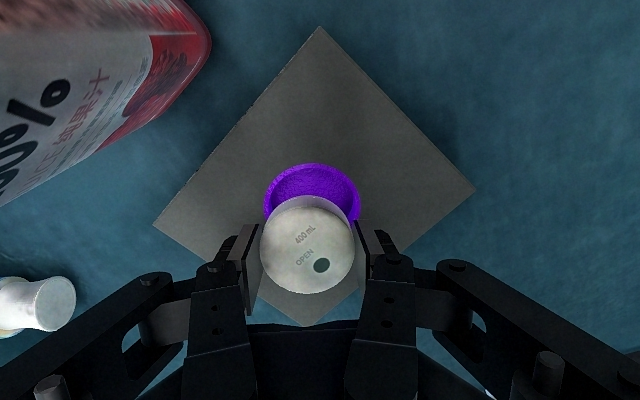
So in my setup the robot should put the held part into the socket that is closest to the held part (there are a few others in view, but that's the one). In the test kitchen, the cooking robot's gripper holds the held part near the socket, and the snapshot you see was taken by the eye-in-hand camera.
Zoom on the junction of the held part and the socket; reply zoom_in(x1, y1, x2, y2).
zoom_in(230, 140, 420, 330)
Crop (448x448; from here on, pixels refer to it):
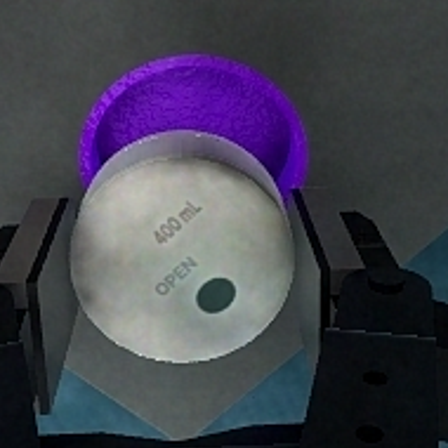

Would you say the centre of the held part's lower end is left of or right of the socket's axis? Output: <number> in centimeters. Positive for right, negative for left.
-0.21

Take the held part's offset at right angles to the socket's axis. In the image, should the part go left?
No

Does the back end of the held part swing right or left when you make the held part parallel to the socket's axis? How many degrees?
0 degrees

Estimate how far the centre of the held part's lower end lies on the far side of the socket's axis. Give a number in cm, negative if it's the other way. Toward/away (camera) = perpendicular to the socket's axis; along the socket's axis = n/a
0.75

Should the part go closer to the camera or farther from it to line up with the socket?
Closer

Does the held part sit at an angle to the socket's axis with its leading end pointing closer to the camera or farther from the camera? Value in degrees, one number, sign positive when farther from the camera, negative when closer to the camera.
10

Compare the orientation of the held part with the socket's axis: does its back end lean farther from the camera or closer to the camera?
closer
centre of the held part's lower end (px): (183, 228)
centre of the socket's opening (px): (193, 162)
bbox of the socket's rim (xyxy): [90, 66, 296, 249]
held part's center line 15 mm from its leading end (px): (182, 259)
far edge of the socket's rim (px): (193, 249)
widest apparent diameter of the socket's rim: 205 px
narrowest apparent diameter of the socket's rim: 182 px
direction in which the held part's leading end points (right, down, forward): [-0.03, -0.28, 0.96]
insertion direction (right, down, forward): [-0.02, -0.44, 0.90]
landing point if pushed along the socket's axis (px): (183, 193)
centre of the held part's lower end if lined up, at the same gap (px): (194, 194)
